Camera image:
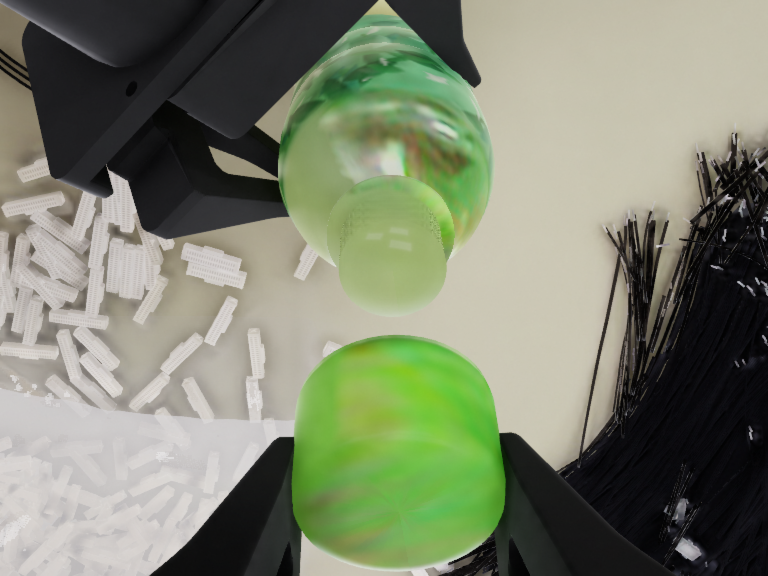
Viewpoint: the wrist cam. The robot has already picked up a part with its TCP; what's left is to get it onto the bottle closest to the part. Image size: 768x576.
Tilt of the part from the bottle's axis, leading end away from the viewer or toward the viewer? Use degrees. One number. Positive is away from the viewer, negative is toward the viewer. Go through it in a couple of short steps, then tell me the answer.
If it were straight, the part would be seen about 38° from end-on
It's seen about 45° from end-on
Its tail end leans 45 - 38 = 7° away from the viewer, so its leading end points toward the viewer
=> -7
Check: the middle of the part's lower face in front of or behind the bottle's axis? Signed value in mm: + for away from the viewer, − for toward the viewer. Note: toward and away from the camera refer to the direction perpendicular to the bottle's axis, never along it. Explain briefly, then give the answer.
Leading end at (394, 408), bottle at (392, 270)
Gap along the axis ≈ 59.6 mm
Pushed straight on, it lands at (388, 238)
Its miss has a component of 32.4 px toward the viewer
Scale that way ≈ 4.03 px/mm
Offset = 32.4 / 4.03 = 8.0 mm
=> -8.0
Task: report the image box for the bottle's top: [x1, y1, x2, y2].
[338, 221, 446, 316]
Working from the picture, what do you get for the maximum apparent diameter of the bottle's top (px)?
108 px
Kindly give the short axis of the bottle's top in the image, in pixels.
95 px
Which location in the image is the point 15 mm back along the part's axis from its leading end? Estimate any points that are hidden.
(397, 486)
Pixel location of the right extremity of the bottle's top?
(447, 268)
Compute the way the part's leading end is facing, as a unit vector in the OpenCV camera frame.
[-0.02, -0.59, 0.80]
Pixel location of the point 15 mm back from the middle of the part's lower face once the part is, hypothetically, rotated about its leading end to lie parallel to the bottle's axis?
(397, 477)
